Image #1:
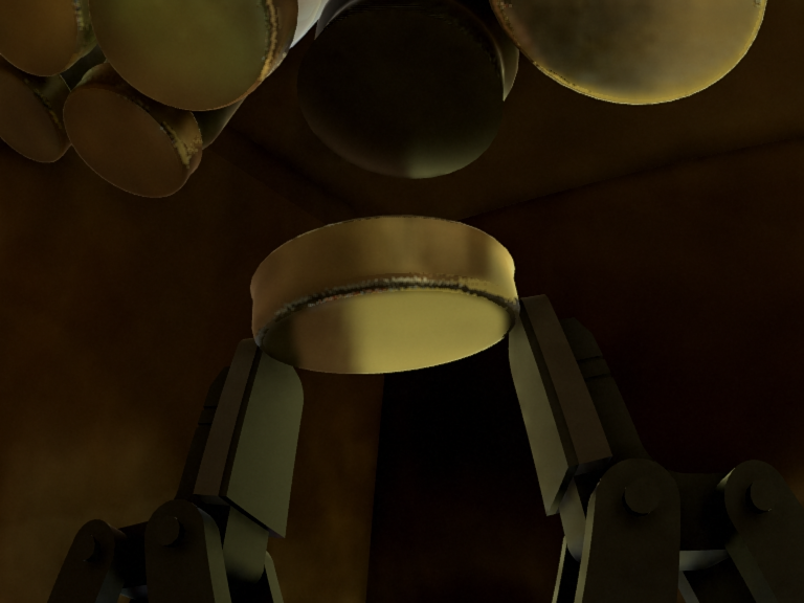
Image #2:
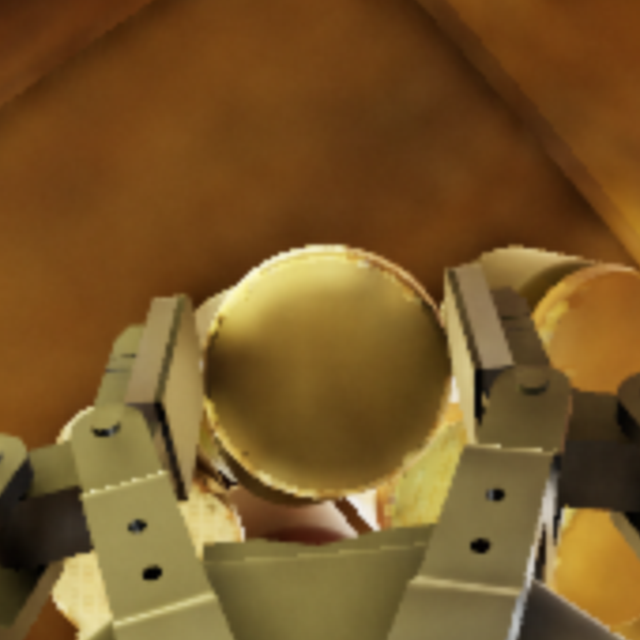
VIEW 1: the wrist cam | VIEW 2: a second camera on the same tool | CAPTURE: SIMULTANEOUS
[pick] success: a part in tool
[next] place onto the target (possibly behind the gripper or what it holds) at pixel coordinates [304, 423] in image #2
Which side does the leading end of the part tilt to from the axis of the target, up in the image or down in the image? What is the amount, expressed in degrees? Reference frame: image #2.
down, 4°
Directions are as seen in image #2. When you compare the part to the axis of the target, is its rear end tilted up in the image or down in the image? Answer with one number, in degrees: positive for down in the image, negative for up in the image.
-4
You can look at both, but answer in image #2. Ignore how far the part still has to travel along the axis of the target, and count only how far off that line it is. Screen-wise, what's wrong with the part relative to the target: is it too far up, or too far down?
It's too far up on the screen.
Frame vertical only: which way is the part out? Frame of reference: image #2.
Toward the top
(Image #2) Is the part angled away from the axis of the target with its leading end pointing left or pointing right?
right
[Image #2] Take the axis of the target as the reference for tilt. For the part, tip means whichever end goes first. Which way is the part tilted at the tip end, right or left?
Right
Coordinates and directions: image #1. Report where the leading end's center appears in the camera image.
(383, 291)
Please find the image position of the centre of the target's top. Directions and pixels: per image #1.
(396, 105)
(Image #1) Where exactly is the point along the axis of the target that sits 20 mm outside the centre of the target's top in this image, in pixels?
(374, 170)
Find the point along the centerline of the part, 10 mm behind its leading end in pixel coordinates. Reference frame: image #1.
(388, 340)
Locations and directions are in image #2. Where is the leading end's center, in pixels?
(327, 370)
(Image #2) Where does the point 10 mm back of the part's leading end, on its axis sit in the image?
(326, 377)
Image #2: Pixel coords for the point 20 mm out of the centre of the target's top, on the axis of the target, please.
(325, 446)
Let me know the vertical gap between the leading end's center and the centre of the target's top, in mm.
32.3 mm
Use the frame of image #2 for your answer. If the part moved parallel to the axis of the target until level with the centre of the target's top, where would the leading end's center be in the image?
(294, 342)
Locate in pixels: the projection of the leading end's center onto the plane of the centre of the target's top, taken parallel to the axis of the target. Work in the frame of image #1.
(411, 175)
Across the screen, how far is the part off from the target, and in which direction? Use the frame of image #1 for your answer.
7.3 mm to the right
